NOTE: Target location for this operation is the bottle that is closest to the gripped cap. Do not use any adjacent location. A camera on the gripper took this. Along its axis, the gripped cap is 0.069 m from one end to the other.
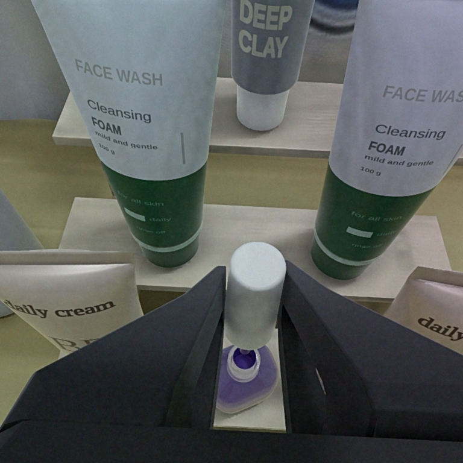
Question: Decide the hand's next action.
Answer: It's lined up and straight, so push it straight in.
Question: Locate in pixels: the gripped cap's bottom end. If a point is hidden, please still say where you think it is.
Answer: (244, 350)
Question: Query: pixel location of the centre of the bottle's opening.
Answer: (244, 357)
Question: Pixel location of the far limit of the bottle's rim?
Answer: (246, 345)
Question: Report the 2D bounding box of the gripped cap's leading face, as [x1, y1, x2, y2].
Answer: [239, 345, 249, 355]
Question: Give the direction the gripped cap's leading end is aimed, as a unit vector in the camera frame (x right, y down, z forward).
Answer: [-0.02, 0.56, 0.83]
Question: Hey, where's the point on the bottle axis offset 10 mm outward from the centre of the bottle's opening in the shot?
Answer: (246, 349)
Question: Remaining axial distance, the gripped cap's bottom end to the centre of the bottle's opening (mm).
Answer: 2.8 mm
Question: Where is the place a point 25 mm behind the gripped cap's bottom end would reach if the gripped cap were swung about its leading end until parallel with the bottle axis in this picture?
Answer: (248, 329)
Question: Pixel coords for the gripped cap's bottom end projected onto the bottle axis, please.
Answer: (245, 355)
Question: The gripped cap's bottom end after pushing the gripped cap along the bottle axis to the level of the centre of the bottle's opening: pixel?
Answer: (244, 352)
